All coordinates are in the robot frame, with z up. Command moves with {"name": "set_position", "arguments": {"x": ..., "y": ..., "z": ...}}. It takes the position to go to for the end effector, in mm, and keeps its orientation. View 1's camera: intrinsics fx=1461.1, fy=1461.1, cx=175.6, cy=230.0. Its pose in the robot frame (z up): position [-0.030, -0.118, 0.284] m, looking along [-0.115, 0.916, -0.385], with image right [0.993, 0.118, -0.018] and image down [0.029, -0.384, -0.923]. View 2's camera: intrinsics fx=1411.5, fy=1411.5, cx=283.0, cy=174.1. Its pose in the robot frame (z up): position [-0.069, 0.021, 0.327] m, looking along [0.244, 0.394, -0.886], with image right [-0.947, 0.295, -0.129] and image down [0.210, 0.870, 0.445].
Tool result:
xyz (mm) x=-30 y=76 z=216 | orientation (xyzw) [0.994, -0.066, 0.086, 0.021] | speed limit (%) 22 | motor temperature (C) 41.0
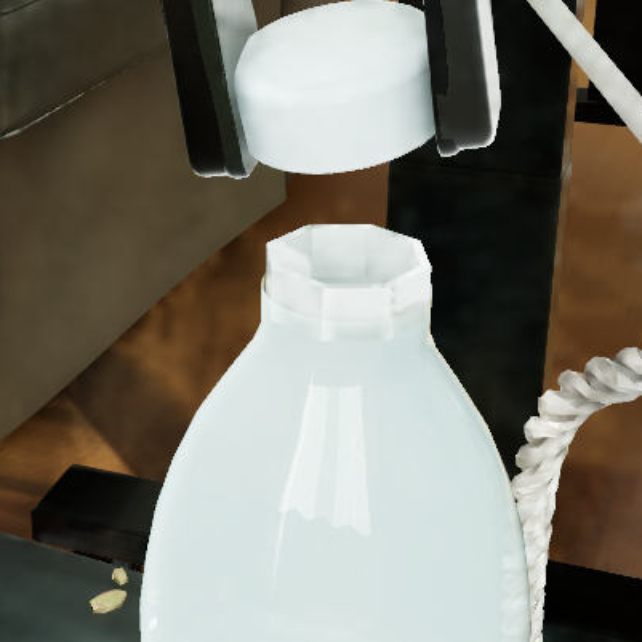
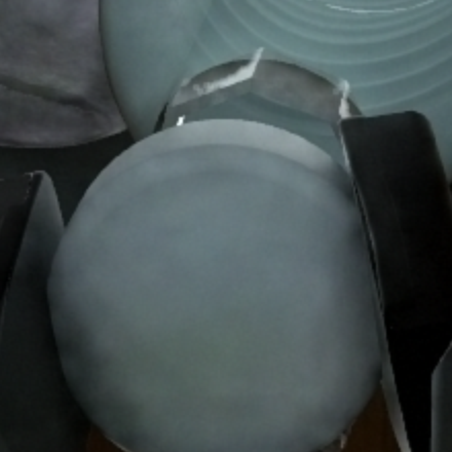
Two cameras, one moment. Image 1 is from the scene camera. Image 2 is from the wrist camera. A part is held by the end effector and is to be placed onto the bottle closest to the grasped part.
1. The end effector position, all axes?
x=-30 y=76 z=216
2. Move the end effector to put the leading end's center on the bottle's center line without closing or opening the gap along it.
{"name": "set_position", "arguments": {"x": -29, "y": 78, "z": 216}}
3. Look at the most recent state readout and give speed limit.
22%
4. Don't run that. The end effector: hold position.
{"name": "set_position", "arguments": {"x": -30, "y": 76, "z": 216}}
